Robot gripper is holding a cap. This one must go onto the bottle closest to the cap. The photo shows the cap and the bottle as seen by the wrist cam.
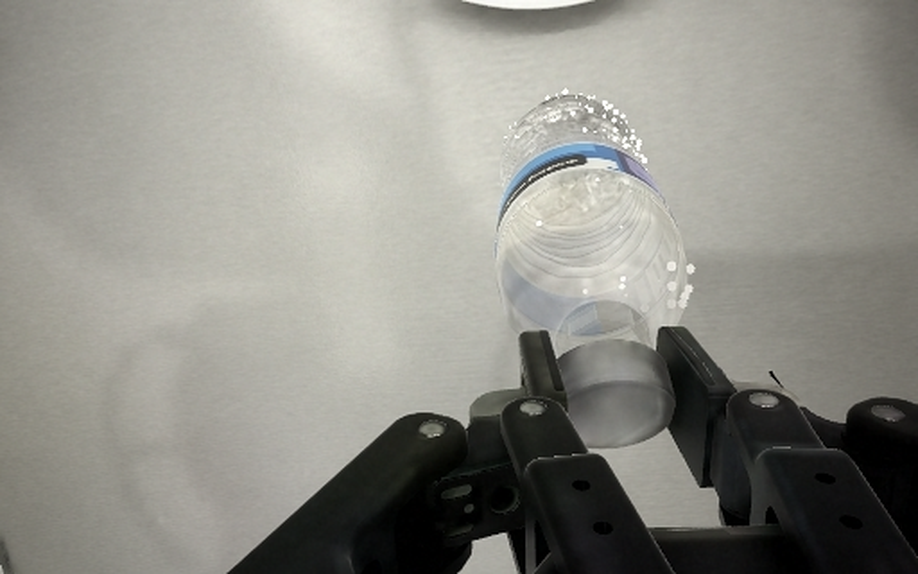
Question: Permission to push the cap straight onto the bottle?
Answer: No. Tilt the cap's rear end 21° to the near side, pivoting on its leading end. Shift the cap 1.2 mm right and 2.2 mm to the far side. Then guide it straight on.
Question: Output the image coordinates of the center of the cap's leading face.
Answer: [604, 375]
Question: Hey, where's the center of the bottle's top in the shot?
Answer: [606, 359]
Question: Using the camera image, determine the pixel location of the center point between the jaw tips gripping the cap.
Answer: [601, 364]
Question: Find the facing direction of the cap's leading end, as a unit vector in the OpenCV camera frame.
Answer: [-0.01, -0.73, 0.69]
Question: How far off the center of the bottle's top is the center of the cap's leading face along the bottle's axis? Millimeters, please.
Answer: 10.5 mm
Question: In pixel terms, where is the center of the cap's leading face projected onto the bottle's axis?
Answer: [610, 382]
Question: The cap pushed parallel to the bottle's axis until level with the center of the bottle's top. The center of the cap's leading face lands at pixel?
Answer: [600, 352]
